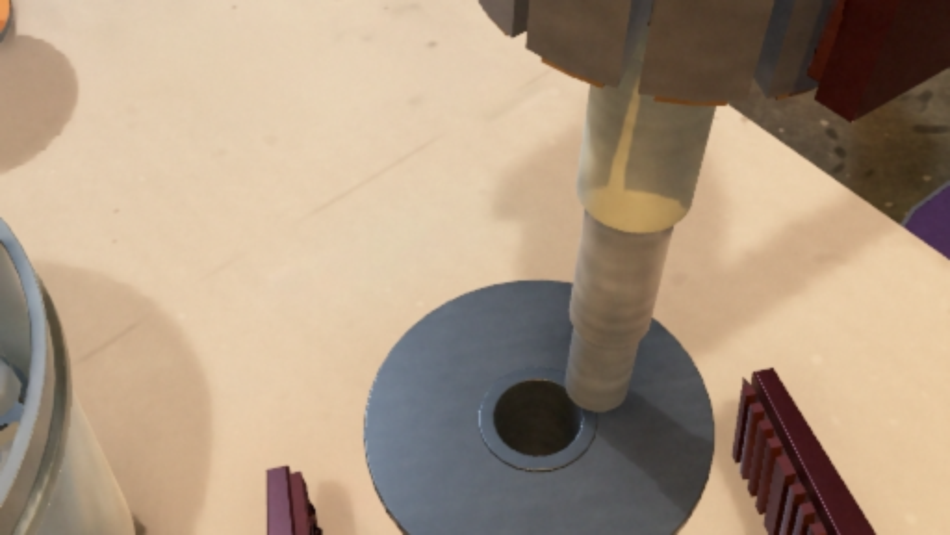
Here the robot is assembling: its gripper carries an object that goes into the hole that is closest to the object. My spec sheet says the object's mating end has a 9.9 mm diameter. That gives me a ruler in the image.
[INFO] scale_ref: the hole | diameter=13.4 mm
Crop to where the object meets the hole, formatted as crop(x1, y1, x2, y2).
crop(380, 165, 750, 535)
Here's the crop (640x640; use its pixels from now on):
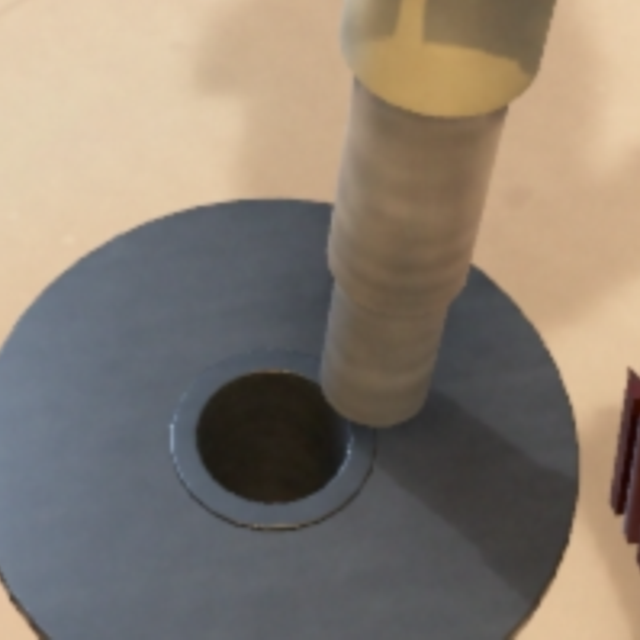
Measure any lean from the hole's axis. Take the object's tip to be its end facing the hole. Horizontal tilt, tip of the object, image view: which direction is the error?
Left
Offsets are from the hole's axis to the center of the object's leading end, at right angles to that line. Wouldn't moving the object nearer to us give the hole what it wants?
Yes
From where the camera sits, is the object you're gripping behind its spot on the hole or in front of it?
Behind
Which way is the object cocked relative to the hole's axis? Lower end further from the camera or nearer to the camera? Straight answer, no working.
nearer
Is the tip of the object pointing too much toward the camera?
Yes
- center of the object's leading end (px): (373, 386)
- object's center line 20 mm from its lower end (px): (399, 251)
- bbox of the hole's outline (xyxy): [197, 371, 348, 503]
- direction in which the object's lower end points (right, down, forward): [-0.03, 0.65, 0.76]
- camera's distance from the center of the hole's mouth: 18.0 cm
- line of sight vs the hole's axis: 30 deg
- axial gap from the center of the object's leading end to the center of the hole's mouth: 1 mm
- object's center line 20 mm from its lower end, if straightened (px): (383, 260)
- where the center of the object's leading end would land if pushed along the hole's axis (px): (372, 395)
